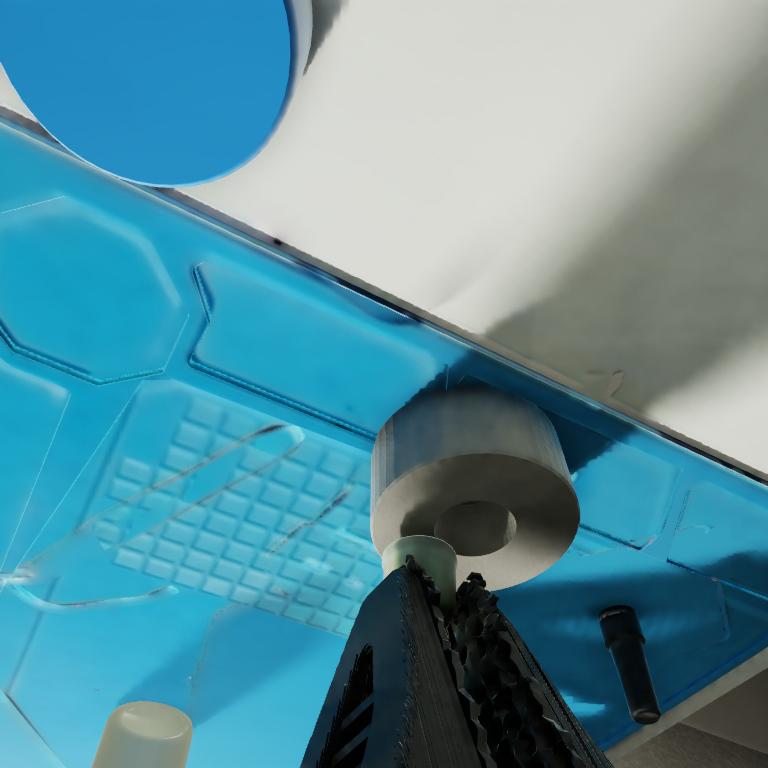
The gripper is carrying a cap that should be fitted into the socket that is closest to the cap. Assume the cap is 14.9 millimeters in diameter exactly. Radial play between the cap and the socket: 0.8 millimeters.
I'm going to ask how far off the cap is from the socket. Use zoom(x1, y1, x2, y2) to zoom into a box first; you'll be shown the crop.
zoom(300, 380, 580, 660)
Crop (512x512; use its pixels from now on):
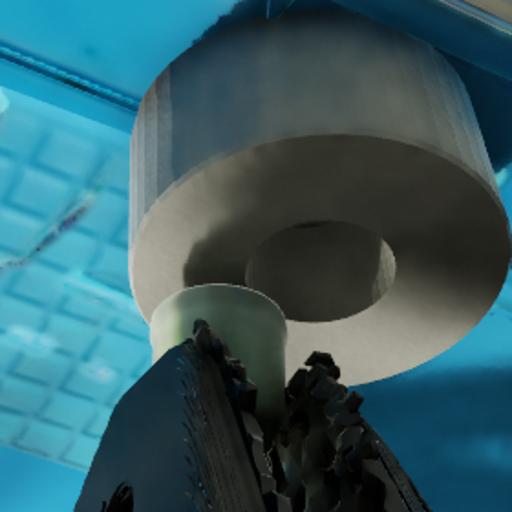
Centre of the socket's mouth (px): [320, 273]
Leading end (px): [218, 326]
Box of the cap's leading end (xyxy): [150, 283, 287, 366]
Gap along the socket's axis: 4.6 mm
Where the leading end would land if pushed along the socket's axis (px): [216, 293]

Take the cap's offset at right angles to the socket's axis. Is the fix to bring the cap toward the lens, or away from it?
Toward the lens, 1.8 mm.

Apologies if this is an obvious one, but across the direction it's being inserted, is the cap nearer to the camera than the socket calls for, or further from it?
further

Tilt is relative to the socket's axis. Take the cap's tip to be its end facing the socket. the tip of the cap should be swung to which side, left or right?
left

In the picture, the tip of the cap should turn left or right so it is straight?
left

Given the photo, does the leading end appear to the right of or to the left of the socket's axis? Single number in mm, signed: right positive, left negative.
-11.5

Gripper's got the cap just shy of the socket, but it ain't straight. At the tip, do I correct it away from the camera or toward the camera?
Away

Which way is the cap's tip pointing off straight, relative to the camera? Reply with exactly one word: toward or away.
toward
